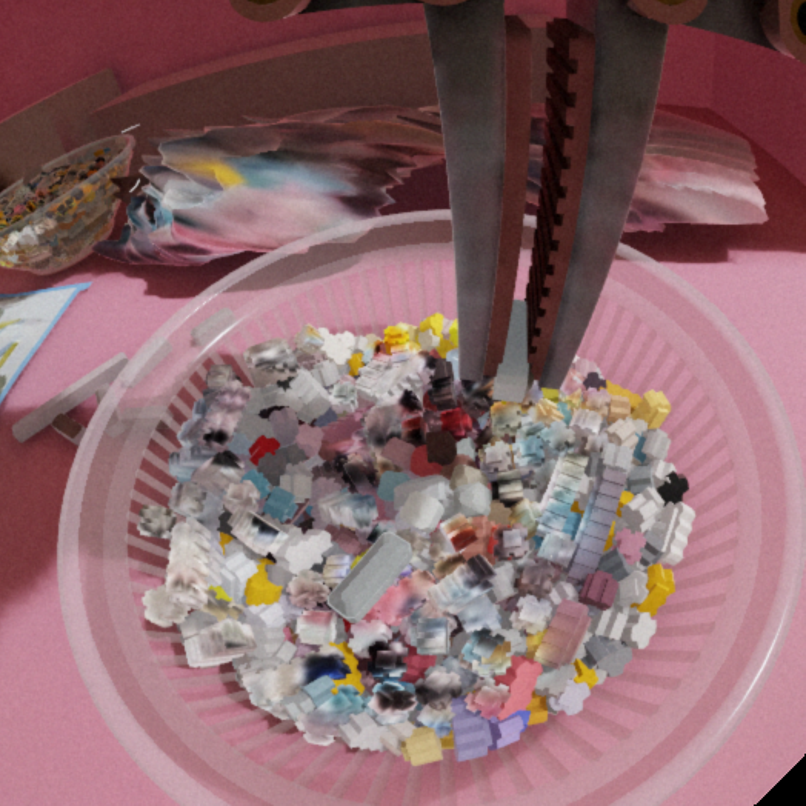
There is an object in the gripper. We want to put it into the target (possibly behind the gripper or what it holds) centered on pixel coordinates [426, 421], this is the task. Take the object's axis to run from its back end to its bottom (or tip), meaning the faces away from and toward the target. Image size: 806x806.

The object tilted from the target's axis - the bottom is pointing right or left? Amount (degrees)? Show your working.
Bottom at (512, 360)
10 mm back along its center line: (520, 325)
If it were straight, that would be at (516, 322)
The difference has a component of 3.5 px right
At about 5.51 px/mm, that's 3.5 / 5.51 = 0.6 mm
Its back end leans asin(0.6 / 10) = 3° that way, so its bottom points left
Answer: Left, 3°

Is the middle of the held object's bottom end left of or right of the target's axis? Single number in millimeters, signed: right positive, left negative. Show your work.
Bottom at (512, 360), target at (426, 421)
Gap along the axis ≈ 4.8 mm
Pushed straight in, it lands at (510, 376)
Its miss has a component of 82.4 px right
Scale that way ≈ 5.13 px/mm
Offset = 82.4 / 5.13 = 16.1 mm
Answer: 16.1

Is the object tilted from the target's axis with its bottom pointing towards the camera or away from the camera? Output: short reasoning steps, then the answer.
Bottom at (512, 360)
10 mm back along its center line: (520, 325)
If it were straight, that would be at (516, 322)
The difference has a component of 3.3 px towards the camera
At about 3.94 px/mm, that's 3.3 / 3.94 = 0.8 mm
Its back end leans asin(0.8 / 10) = 5° that way, so its bottom points away from the camera
Answer: Away

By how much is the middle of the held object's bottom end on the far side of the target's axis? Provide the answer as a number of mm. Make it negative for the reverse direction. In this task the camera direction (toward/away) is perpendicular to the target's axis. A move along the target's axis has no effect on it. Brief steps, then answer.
Bottom at (512, 360), target at (426, 421)
Gap along the axis ≈ 4.8 mm
Pushed straight in, it lands at (510, 376)
Its miss has a component of 47.1 px away from the camera
Scale that way ≈ 4.13 px/mm
Offset = 47.1 / 4.13 = 11.4 mm
Answer: 11.4

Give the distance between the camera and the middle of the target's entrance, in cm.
8.6 cm
